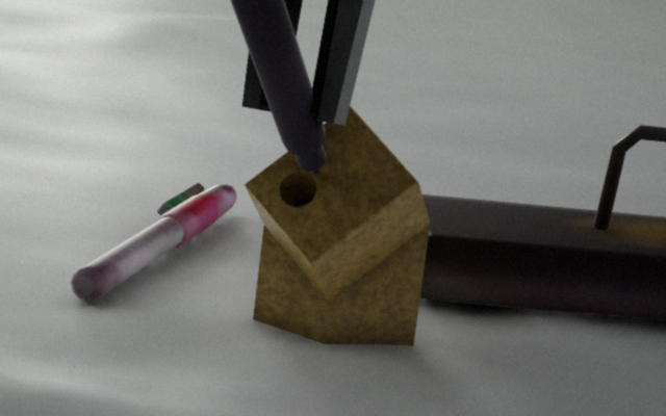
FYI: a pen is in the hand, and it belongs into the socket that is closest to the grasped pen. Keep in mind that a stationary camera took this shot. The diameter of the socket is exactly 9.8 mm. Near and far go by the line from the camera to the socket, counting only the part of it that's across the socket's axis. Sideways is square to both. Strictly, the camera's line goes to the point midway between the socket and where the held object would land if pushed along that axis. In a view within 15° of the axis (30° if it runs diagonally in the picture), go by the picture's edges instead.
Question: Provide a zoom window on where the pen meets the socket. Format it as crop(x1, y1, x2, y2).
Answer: crop(260, 110, 370, 220)
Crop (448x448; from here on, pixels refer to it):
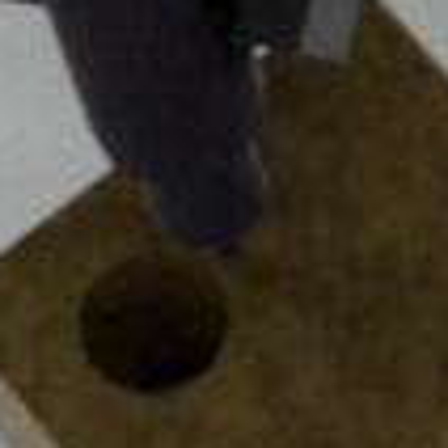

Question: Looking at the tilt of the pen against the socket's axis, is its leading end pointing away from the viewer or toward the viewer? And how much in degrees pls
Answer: toward, 1°

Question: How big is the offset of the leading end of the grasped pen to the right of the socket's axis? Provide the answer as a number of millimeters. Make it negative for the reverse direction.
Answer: 6

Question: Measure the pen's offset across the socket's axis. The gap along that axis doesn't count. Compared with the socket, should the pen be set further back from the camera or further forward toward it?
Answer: Further forward

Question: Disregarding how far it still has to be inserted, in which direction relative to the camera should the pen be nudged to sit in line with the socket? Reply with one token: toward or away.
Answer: toward

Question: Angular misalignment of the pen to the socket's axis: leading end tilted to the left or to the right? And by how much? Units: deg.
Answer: left, 1°
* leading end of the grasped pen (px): (227, 251)
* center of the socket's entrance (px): (153, 322)
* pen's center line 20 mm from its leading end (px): (179, 109)
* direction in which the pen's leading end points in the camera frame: [0.14, 0.42, 0.90]
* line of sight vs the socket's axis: 26°
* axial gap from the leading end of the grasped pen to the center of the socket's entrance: 1 mm
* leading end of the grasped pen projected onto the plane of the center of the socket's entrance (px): (230, 258)
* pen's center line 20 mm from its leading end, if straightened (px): (174, 118)
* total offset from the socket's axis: 6 mm
